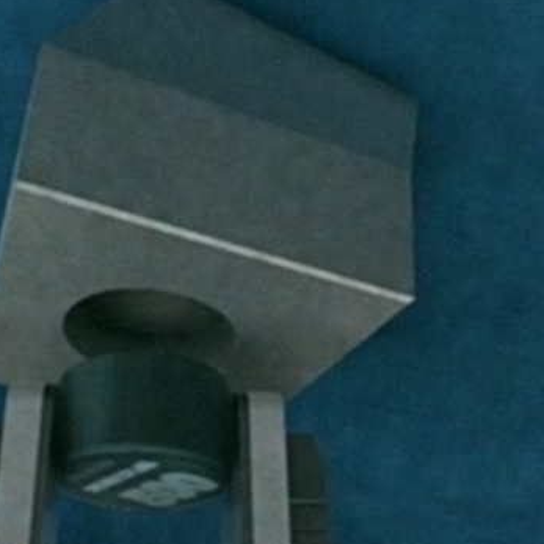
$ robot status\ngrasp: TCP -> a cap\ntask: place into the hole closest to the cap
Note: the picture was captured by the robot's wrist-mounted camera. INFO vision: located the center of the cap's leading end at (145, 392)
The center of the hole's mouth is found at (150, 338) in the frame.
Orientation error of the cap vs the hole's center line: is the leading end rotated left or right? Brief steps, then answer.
Leading end at (145, 392)
10 mm back along its center line: (143, 450)
If it were straight, that would be at (138, 450)
The difference has a component of 4.4 px right
At about 6.41 px/mm, that's 4.4 / 6.41 = 0.7 mm
Its back end leans asin(0.7 / 10) = 4° that way, so its leading end points left
Answer: Left
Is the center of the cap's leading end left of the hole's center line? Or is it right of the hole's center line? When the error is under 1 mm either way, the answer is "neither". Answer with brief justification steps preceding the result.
Leading end at (145, 392), hole at (150, 338)
Gap along the axis ≈ 9.9 mm
Pushed straight in, it lands at (151, 338)
Its miss has a component of 1.2 px right
Scale that way ≈ 6.06 px/mm
Offset = 1.2 / 6.06 = 0.2 mm
Answer: neither
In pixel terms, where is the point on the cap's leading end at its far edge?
(141, 427)
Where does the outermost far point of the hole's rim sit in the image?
(145, 377)
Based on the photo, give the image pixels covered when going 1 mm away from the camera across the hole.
3.0
